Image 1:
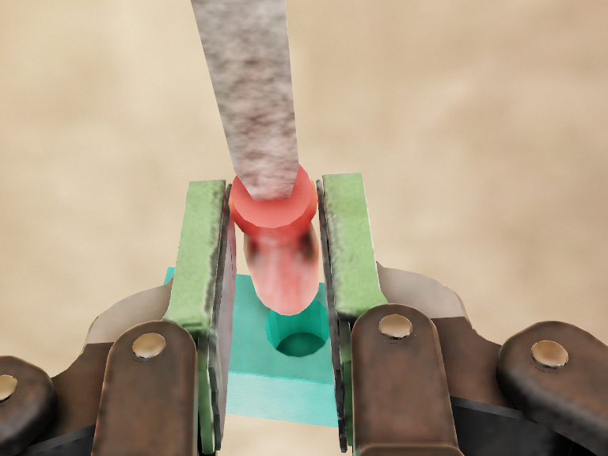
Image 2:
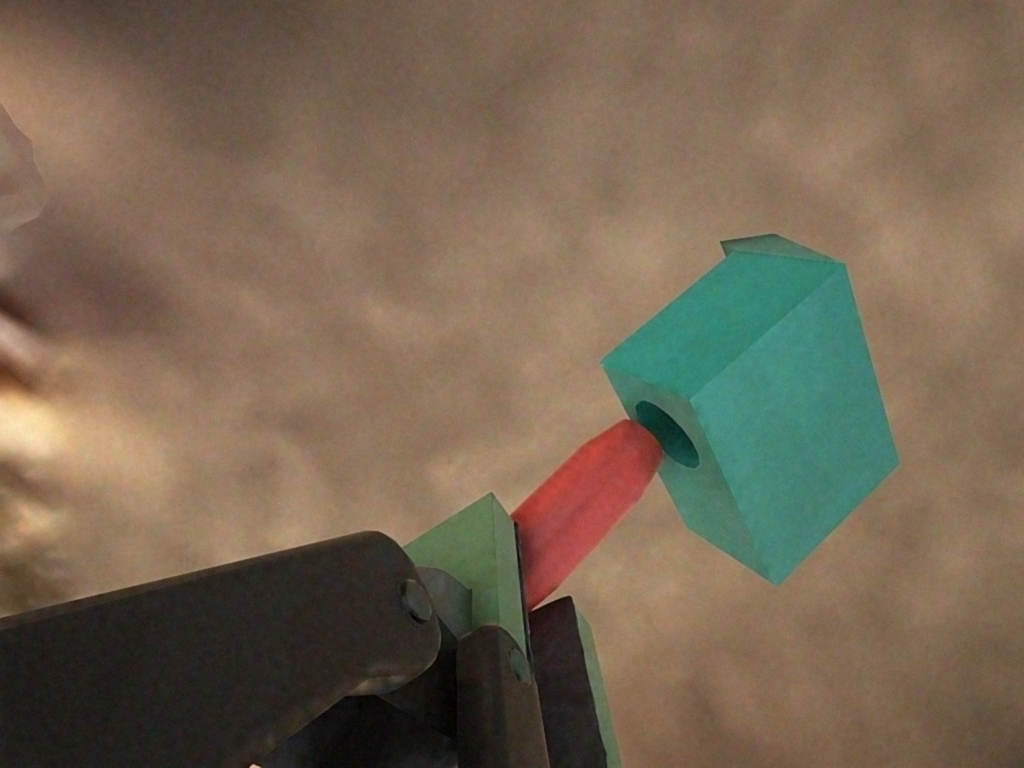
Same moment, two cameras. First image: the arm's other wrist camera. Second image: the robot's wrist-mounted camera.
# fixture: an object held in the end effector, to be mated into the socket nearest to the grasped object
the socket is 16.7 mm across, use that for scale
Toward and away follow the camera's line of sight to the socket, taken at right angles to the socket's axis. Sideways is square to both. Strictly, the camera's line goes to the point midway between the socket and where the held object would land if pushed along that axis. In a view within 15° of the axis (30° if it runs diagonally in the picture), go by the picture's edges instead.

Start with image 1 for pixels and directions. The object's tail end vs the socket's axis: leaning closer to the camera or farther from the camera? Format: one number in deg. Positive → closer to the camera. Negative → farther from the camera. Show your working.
If it were straight, the object would be seen about 26° from end-on
It's seen about 17° from end-on
Its tail end leans 26 - 17 = 9° closer to the camera, so its leading end points farther from the camera
Final answer: 9
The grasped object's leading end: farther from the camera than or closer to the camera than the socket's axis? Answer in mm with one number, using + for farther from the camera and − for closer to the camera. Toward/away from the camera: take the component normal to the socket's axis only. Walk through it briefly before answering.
Image 1: leading end at (288, 293), socket at (298, 325)
Image 2: leading end at (640, 441), socket at (666, 434)
Let g be the gap along the axis, d the offset away from image 1's camera, and s the offset to the right in image 1
s ≈ -1.3 mm
In image 1 it looks 8.5 mm out along the axis: 0.39 g + 0.92 d + 0.01 s = 8.5
In image 2 it looks 4.9 mm out along the axis: 0.94 g + 0.3 d - 0.15 s = 4.9
Solving: g = 2.4 mm, d = 8.2 mm
Final answer: 8.2
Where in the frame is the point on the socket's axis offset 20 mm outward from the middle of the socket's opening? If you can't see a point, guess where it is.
(293, 291)
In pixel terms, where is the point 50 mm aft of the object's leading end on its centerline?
(275, 217)
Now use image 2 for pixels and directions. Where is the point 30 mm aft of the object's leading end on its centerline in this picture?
(541, 543)
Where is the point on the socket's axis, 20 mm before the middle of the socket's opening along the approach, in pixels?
(591, 500)
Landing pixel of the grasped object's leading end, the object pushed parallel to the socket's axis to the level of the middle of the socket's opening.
(648, 434)
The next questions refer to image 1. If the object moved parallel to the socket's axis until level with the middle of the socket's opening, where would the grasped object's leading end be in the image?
(289, 296)
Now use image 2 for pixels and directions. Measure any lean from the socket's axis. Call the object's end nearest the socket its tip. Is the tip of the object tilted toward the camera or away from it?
away
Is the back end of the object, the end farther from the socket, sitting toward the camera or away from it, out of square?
Toward the camera
